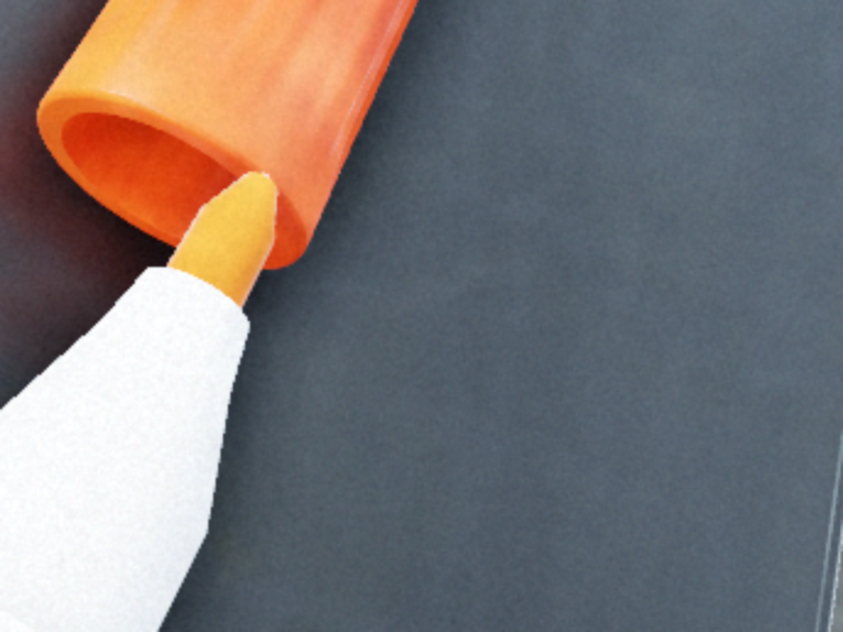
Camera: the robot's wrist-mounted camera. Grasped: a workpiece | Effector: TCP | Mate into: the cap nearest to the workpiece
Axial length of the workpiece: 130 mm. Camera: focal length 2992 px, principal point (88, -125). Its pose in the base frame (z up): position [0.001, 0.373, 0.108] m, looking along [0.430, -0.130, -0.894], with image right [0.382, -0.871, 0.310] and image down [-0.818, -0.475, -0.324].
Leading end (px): (266, 173)
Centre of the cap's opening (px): (167, 185)
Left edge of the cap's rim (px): (62, 126)
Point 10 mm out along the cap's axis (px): (67, 361)
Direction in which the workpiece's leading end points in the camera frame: [0.47, -0.76, 0.45]

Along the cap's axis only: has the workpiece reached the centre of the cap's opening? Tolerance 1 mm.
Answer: Yes
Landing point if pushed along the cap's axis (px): (268, 171)
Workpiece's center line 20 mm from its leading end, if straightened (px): (56, 558)

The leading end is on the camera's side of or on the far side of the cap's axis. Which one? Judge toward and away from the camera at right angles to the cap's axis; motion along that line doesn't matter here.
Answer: Camera's side

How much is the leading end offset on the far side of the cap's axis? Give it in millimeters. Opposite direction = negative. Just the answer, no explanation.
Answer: -7.4

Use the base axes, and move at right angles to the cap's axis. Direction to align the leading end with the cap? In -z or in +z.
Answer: -z

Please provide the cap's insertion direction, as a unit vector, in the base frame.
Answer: [0.99, -0.10, 0.00]

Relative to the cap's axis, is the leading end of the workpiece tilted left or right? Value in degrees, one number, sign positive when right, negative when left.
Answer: 0.3

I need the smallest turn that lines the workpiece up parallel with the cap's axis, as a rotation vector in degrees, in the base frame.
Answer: [0, -1, 0]

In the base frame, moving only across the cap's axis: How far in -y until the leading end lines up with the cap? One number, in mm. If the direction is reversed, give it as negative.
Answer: -2.3

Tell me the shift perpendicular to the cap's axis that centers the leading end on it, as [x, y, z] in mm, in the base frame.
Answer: [0.2, 2.3, -8.0]
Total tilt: 0.8°
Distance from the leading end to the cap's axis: 8.3 mm
